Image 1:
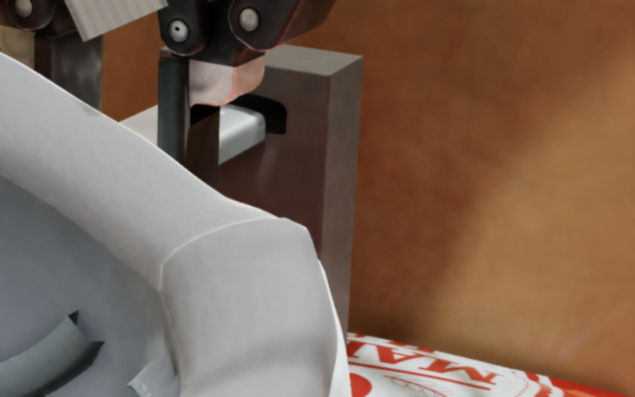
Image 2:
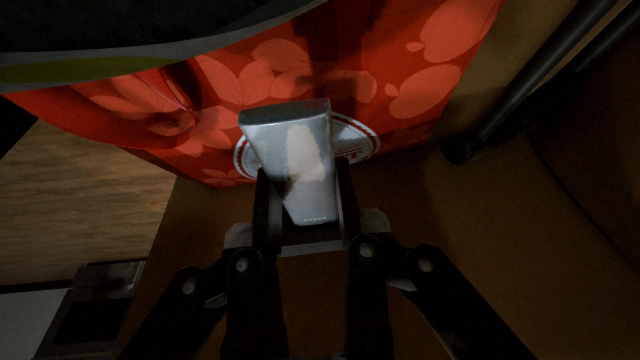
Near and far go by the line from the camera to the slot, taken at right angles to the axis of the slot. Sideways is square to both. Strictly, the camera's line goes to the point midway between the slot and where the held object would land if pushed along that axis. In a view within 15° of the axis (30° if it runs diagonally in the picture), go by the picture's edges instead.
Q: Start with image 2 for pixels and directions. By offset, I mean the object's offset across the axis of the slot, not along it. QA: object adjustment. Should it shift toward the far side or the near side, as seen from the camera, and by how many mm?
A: Near side, 1 mm

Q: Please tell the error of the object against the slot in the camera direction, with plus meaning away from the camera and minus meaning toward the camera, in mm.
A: +1 mm

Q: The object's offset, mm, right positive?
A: 5 mm

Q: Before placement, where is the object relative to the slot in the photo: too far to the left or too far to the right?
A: It's too far to the right.

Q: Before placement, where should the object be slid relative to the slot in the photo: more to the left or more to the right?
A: It should be slid more to the left.
